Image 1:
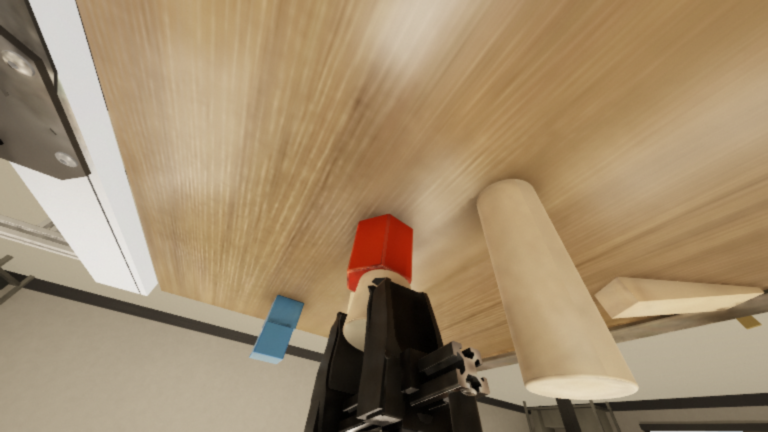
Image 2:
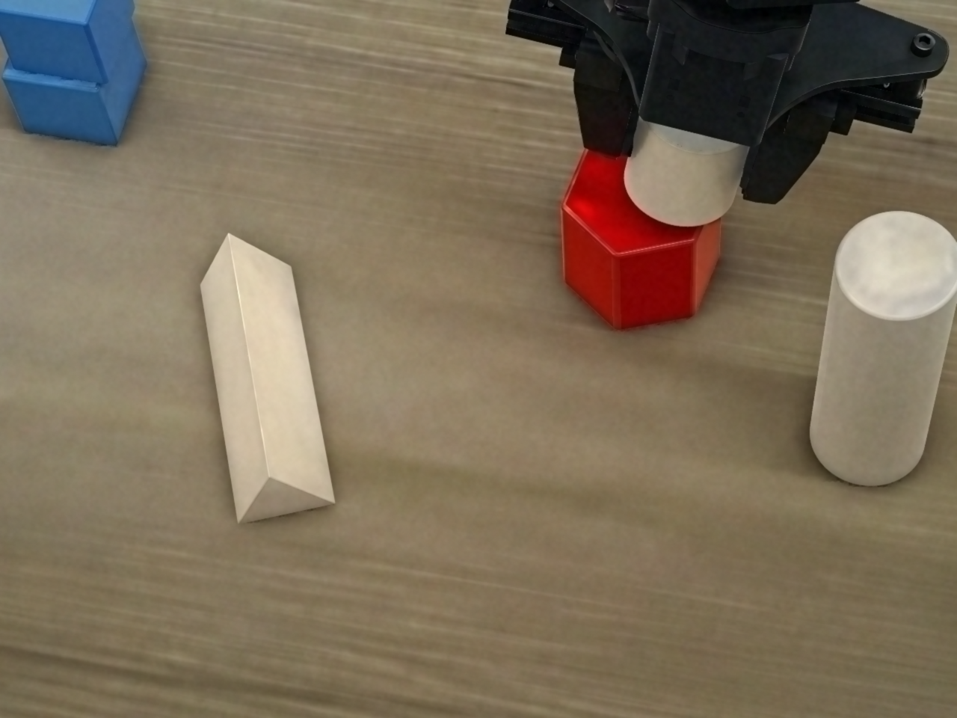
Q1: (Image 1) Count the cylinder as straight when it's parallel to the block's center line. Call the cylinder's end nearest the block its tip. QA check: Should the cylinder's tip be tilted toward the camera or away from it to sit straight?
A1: The tip should be tilted 11.7° toward the camera.

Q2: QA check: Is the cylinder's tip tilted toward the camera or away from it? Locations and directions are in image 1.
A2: The tip is tilted 11.7° away from the camera.

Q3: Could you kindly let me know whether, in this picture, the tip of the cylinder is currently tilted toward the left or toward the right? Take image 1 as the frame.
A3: The tip is tilted toward the right.

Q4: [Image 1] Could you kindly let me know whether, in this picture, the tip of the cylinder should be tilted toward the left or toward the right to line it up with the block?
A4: The tip should be tilted toward the left.

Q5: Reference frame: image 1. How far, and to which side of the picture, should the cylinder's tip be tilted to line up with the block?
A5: 5.4° to the left

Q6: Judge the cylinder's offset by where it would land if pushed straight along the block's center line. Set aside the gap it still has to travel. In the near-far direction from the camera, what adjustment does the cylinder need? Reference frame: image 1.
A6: Move it farther from the camera.

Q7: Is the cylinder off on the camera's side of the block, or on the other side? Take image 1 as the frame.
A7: the camera's side

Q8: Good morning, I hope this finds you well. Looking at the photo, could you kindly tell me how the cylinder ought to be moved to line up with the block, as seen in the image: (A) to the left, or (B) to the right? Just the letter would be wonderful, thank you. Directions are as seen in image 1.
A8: A
